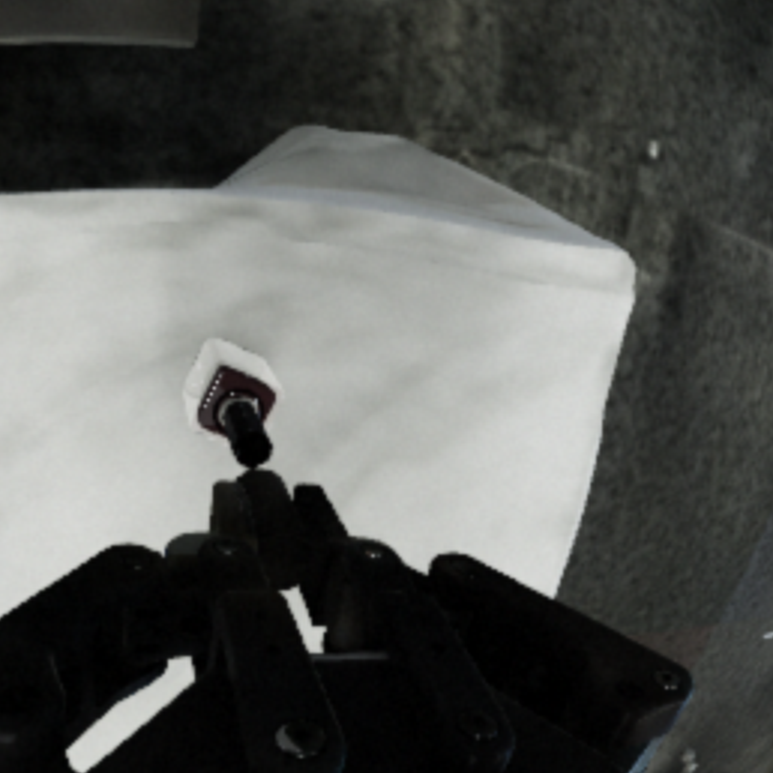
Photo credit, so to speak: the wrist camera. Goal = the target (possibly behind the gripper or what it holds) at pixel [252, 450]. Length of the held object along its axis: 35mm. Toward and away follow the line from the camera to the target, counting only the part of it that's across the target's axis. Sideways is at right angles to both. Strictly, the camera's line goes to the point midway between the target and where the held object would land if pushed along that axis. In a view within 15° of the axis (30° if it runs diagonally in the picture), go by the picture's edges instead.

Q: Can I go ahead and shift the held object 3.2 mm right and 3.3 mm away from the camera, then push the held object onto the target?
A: Not yet. That move goes the wrong way. Move the held object 3.2 mm right and 3.3 mm towards the camera. Then slide it straight on.
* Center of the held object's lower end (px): (257, 494)
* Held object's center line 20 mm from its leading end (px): (269, 532)
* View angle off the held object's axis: 30 degrees
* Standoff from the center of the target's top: 20.9 mm
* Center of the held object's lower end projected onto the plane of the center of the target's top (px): (246, 462)
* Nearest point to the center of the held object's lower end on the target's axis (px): (264, 481)
